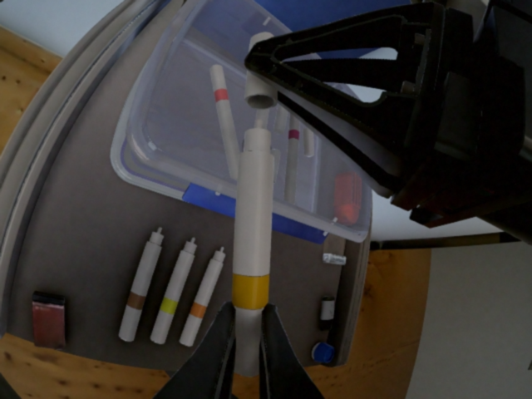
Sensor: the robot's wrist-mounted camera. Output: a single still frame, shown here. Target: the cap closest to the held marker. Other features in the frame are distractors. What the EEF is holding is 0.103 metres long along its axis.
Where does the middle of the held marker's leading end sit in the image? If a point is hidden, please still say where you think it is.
x=258, y=118

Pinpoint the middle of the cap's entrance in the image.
x=260, y=101

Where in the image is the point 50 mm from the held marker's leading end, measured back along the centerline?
x=252, y=245

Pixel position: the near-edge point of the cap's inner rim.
x=261, y=94

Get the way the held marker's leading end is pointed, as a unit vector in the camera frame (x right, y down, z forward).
[0.04, -0.99, 0.12]

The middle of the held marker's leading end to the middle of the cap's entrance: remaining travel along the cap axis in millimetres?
8.0 mm

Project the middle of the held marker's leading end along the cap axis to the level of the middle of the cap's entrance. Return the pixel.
x=259, y=102

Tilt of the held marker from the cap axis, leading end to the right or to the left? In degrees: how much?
0 deg

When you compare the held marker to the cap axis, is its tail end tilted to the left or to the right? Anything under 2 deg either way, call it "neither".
neither

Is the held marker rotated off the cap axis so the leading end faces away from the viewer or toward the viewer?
toward

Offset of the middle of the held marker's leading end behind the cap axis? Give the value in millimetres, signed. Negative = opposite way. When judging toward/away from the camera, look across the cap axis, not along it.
0.3
